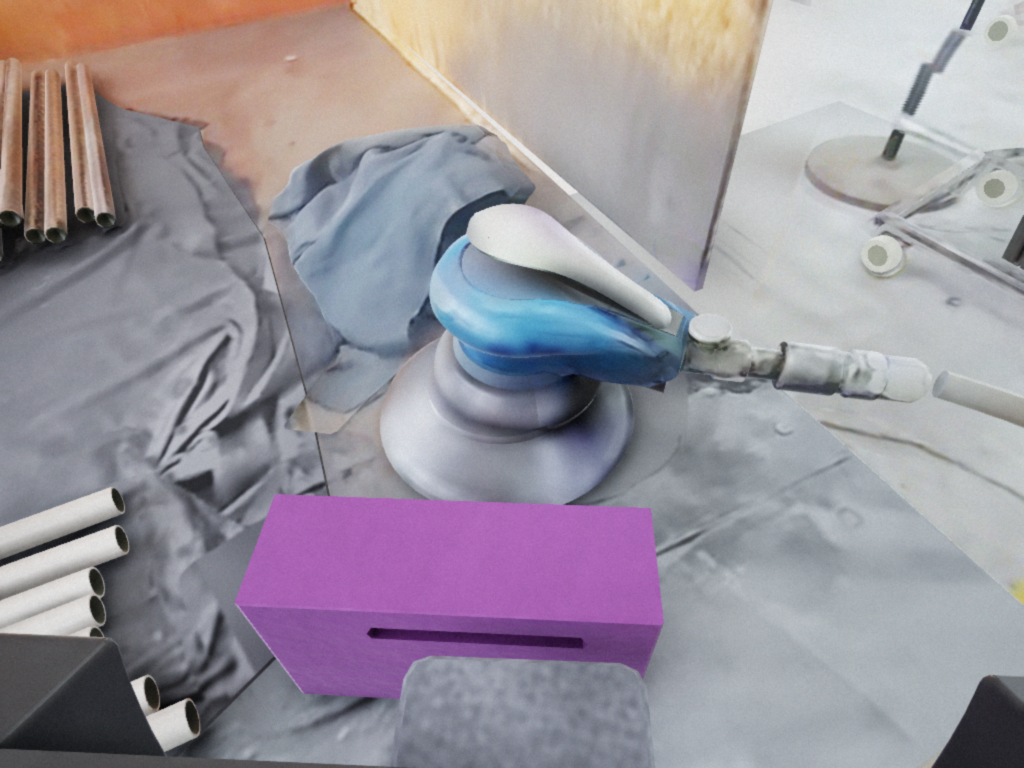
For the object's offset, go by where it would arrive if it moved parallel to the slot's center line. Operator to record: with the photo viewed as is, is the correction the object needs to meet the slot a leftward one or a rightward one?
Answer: Leftward
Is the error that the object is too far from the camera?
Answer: No
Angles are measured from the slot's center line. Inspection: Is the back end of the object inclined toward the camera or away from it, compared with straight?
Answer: The back end is inclined 1.5° toward the camera.
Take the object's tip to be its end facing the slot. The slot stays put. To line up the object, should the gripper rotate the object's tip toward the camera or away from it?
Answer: Rotate the tip 1.5° toward the camera.
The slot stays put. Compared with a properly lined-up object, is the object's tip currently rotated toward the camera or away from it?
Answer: The tip is rotated 1.5° away from the camera.
